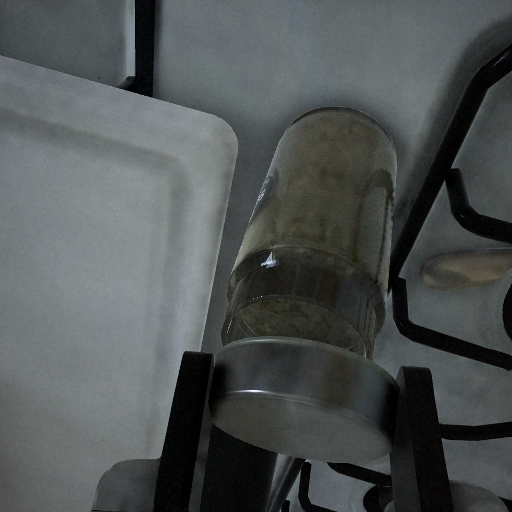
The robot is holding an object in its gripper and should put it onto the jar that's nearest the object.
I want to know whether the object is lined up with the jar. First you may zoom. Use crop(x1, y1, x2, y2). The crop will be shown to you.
crop(120, 170, 430, 480)
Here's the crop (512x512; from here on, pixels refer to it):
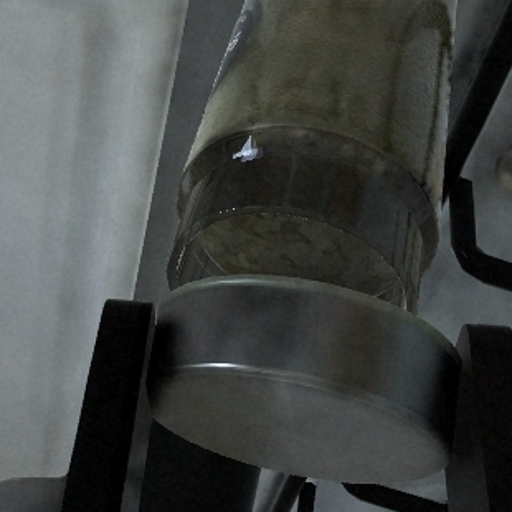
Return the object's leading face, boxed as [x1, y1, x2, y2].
[158, 272, 463, 402]
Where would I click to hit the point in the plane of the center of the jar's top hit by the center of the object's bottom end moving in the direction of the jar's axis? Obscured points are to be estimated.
[312, 314]
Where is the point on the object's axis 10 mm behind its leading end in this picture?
[294, 408]
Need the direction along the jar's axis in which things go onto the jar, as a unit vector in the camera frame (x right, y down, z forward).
[0.22, -0.66, 0.72]
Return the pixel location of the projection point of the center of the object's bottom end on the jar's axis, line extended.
[282, 326]
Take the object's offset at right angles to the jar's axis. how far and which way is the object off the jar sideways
4.1 mm right
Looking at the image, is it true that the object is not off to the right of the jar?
No
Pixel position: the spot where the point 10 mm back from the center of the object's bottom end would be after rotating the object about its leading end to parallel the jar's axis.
[295, 401]
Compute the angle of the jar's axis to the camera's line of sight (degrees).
52
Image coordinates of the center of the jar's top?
[288, 296]
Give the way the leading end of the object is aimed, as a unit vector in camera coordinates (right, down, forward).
[0.21, -0.82, 0.53]
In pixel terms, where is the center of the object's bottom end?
[306, 343]
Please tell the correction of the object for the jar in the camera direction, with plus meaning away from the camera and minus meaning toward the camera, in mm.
-2.8 mm
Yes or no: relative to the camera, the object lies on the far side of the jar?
Yes
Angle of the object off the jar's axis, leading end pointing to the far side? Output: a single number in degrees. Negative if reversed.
-14
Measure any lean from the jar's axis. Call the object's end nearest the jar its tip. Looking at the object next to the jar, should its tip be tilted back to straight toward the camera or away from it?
Its tip should be tilted back away from the camera.
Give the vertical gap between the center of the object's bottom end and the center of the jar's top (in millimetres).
5.6
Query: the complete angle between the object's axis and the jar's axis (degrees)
14
